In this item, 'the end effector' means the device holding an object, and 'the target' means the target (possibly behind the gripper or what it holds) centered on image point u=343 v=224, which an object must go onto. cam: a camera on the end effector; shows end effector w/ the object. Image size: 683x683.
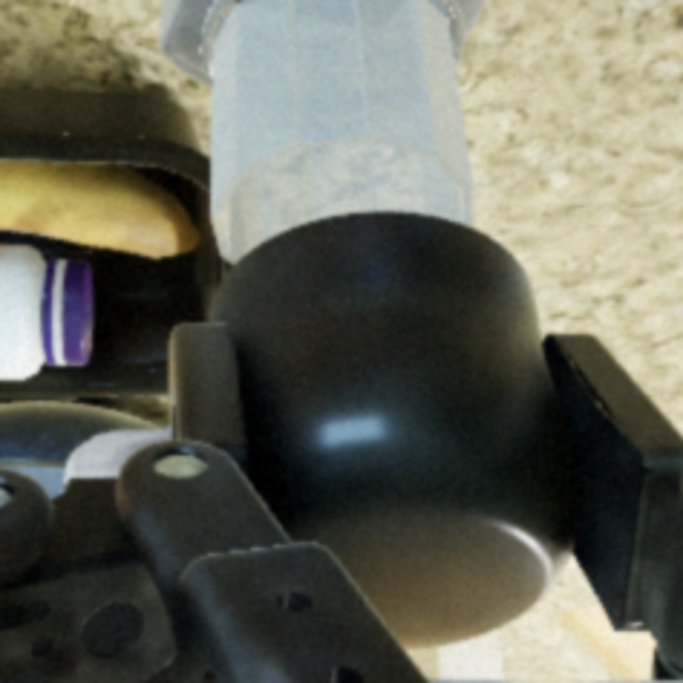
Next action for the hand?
Tilt the object's tail end 4° to the far side, pivoting on its leading end. Move the object 2.9 mm left. Then slide it straight on.
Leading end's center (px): (370, 321)
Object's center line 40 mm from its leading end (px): (393, 579)
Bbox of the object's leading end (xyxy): [210, 211, 534, 412]
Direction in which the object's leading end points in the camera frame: [0.02, -0.74, 0.67]
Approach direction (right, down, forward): [0.02, -0.79, 0.62]
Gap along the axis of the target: 18.2 mm
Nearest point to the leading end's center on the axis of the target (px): (350, 323)
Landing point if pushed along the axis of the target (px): (362, 221)
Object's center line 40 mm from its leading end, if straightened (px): (392, 590)
